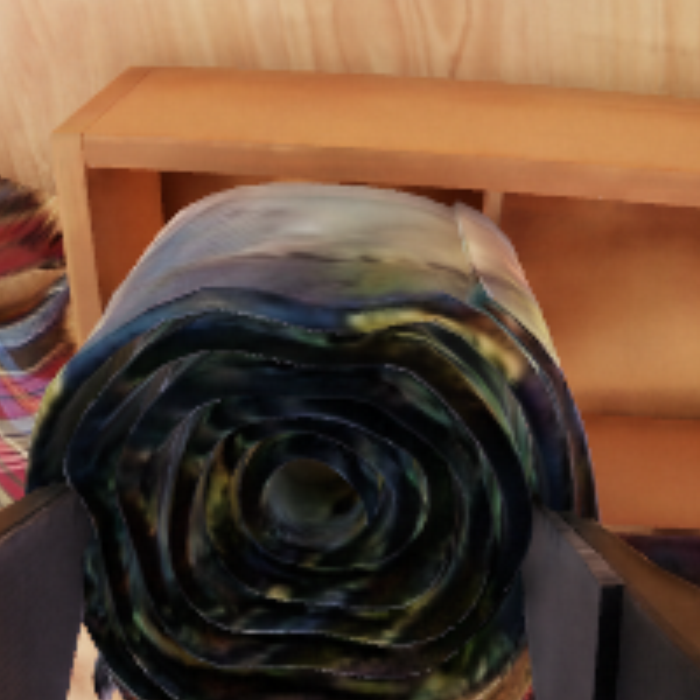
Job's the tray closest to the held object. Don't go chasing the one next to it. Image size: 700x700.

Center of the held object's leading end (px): [331, 375]
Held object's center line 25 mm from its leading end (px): [324, 436]
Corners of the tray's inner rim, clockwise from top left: [84, 163], [490, 188], [460, 515], [125, 478]
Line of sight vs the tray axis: 35°
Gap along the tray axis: 10 mm
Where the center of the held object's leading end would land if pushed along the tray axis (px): [339, 347]

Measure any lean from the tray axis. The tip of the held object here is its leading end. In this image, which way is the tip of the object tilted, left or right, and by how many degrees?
Left, 3 degrees

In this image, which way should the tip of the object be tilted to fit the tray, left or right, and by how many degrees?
Right, 3 degrees

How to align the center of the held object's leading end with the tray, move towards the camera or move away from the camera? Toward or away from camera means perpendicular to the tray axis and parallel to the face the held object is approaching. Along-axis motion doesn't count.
Away

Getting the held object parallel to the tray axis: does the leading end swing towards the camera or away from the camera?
Towards
